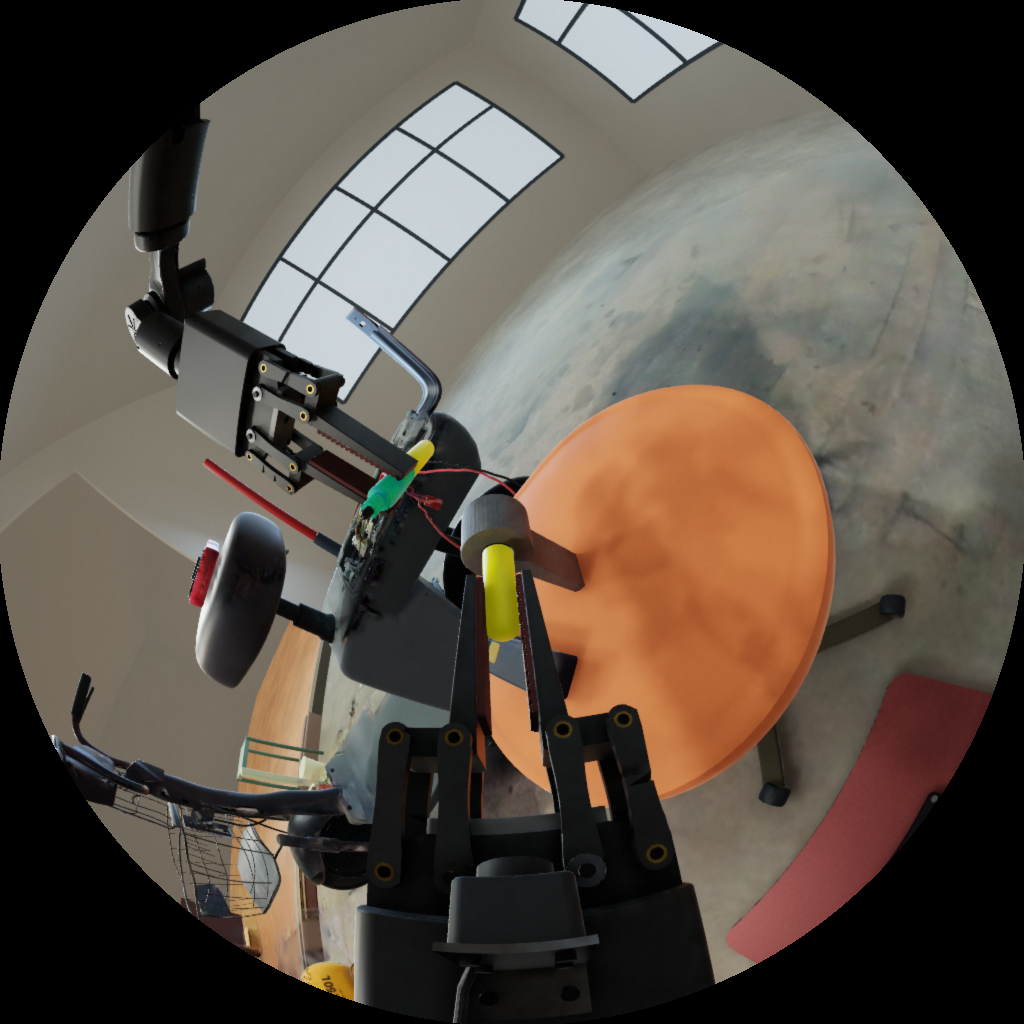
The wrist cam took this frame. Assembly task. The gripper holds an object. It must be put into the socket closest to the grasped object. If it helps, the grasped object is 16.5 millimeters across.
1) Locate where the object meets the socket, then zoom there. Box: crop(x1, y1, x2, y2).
crop(420, 480, 590, 650)
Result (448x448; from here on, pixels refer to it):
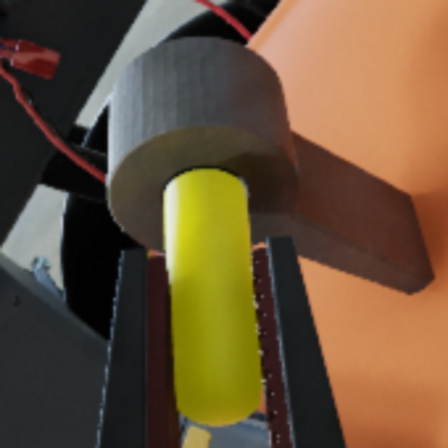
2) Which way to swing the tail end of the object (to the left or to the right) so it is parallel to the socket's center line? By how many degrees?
0.5° right
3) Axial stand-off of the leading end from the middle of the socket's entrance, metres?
0.0040 m
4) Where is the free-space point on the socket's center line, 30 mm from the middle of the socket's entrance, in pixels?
(213, 311)
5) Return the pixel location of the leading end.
(204, 194)
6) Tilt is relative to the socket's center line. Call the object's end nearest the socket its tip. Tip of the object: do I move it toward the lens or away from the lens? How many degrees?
Away from the lens, 5.1°
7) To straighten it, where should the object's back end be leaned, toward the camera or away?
It should be leaned toward the camera.
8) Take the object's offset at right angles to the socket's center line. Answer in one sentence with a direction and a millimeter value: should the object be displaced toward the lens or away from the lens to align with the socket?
It should be displaced 4.9 mm away from the lens.
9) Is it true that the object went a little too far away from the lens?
No
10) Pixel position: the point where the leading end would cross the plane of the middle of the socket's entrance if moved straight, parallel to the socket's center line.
(203, 180)
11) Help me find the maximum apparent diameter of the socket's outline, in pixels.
88
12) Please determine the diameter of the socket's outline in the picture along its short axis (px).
61
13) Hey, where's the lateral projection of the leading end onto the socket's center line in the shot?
(205, 210)
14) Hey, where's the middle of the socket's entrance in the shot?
(204, 196)
